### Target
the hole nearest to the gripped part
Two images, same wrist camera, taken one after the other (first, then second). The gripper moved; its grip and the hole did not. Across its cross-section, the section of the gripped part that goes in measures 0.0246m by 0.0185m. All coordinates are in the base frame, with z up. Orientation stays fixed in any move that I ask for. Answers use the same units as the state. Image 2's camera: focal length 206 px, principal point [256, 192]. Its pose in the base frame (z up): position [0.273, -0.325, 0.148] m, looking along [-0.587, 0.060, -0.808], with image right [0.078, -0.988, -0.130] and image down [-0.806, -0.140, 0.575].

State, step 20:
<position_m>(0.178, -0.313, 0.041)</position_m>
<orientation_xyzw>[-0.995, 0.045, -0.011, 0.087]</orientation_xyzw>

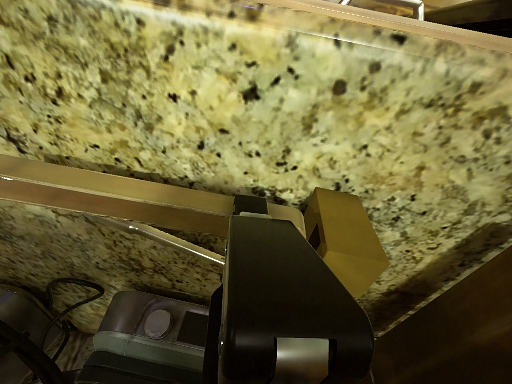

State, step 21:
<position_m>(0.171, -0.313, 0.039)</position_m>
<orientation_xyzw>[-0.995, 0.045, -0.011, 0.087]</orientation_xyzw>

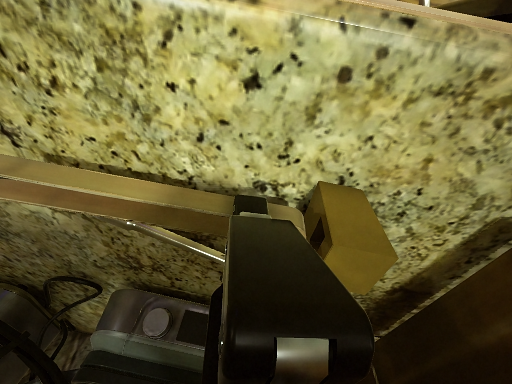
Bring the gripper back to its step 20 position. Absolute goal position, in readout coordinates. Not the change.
(0.178, -0.313, 0.041)

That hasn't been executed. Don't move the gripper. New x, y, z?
(0.171, -0.313, 0.039)
